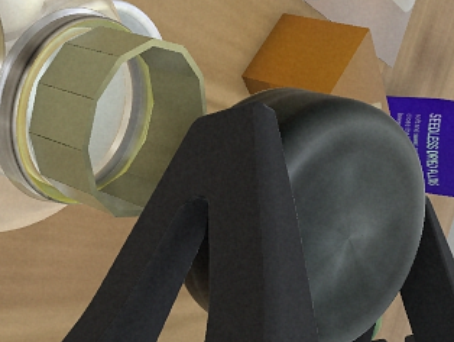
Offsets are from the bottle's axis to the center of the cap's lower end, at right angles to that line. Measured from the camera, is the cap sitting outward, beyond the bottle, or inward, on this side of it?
Inward
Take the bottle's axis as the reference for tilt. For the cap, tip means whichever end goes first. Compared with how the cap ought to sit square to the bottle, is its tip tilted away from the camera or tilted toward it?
Away from the camera
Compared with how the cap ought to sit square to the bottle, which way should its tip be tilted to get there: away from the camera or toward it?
Toward it
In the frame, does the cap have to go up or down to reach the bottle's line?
It has to go up in the frame.
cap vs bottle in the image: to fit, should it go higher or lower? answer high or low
high
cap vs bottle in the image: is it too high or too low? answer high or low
low
